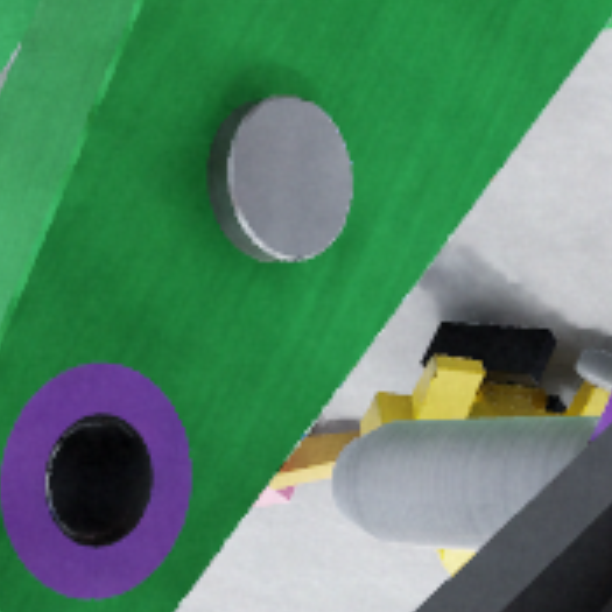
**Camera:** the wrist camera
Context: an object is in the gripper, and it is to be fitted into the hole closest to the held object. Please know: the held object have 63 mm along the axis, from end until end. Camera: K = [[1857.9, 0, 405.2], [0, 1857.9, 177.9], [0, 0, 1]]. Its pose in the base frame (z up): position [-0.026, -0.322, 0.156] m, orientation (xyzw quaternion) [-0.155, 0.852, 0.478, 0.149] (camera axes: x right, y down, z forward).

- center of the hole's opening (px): (99, 480)

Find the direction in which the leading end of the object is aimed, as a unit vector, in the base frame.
[0.58, 0.81, -0.06]

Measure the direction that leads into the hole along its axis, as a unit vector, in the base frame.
[0.68, 0.74, 0.01]
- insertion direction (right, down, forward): [-0.71, 0.10, 0.70]
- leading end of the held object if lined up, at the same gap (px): (359, 486)

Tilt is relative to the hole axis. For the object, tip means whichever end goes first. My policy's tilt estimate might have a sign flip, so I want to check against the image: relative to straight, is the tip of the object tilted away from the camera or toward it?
The tip is tilted away from the camera.
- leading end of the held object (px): (365, 482)

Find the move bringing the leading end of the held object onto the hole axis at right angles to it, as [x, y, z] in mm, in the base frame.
[0.2, -0.2, 0.5]
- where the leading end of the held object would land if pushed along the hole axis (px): (105, 476)
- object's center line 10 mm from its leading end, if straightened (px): (476, 484)

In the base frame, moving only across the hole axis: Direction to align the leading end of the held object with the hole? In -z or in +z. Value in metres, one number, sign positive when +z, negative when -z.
0.0005
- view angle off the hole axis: 36°

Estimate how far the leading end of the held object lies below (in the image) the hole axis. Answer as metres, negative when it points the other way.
-0.0003
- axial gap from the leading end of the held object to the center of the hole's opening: 0.0290 m

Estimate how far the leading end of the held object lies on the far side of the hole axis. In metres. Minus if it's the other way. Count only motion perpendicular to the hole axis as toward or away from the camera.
0.0005
